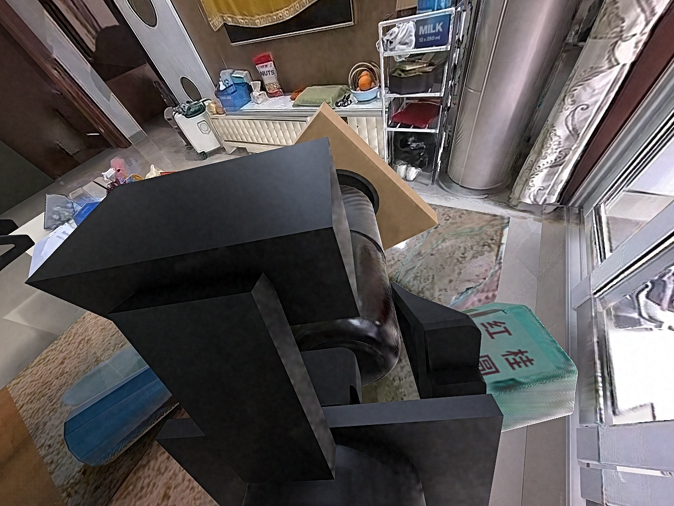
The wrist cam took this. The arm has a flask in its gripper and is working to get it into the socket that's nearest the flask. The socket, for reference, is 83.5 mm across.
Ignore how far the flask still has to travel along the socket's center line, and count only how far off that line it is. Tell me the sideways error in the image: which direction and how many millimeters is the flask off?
Right, 3.1 mm
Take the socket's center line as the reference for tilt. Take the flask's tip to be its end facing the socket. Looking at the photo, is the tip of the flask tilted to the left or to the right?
To the left.
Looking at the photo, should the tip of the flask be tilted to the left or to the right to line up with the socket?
To the right.
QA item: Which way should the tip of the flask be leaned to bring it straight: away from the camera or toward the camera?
The tip should be leaned 19° toward the camera.
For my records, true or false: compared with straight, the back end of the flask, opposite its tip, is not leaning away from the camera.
True
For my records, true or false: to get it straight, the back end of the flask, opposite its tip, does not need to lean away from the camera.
False
